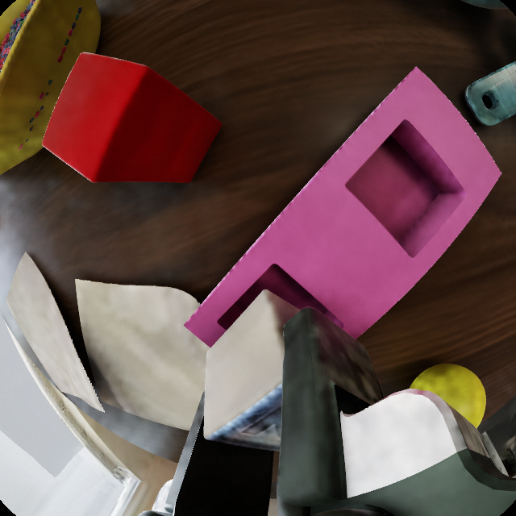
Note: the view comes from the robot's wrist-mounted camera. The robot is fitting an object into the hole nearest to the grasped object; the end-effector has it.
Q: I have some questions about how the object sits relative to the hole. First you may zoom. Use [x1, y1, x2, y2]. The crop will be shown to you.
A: [160, 220, 420, 480]
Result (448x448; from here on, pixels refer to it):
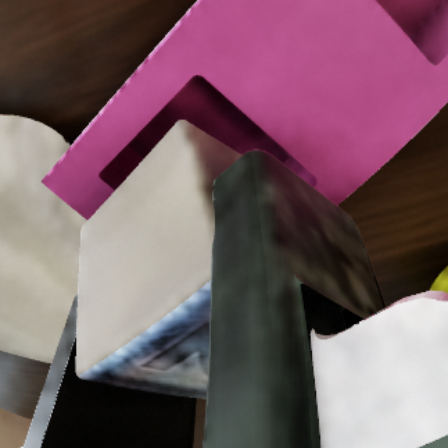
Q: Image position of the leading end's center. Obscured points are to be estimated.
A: (194, 211)
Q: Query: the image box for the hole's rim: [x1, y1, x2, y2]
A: [96, 70, 319, 265]
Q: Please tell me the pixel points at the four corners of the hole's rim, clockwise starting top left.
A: (196, 70), (319, 181), (212, 265), (96, 175)
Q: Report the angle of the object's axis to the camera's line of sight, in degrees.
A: 45
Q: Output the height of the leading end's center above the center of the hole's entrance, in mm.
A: 7.1
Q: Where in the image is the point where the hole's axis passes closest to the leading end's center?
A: (202, 202)
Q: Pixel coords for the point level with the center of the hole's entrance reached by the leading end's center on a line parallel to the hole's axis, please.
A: (198, 189)
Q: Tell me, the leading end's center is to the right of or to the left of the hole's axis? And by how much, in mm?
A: 1.2 mm left
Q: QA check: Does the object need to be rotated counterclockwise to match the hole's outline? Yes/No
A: No
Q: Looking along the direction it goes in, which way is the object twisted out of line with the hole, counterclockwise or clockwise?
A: It's twisted 2° counterclockwise out of line.
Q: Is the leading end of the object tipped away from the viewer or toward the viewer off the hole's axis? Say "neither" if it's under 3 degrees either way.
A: Toward
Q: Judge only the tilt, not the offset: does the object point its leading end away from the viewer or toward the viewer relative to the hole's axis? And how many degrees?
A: 6 degrees toward
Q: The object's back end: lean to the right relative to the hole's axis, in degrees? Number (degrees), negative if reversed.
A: 18
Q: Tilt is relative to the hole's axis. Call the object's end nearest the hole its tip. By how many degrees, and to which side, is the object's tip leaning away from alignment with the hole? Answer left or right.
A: 18 degrees, left
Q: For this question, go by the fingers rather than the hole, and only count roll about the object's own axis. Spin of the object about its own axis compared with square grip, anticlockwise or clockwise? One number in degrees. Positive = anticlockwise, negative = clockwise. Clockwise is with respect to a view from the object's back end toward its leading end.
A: 1
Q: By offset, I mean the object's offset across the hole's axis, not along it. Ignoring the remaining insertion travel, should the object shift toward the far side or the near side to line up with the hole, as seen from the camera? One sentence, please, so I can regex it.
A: It should shift toward the near side.
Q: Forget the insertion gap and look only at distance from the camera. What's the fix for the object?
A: Move it toward the camera.
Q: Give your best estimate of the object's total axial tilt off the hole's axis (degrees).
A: 19
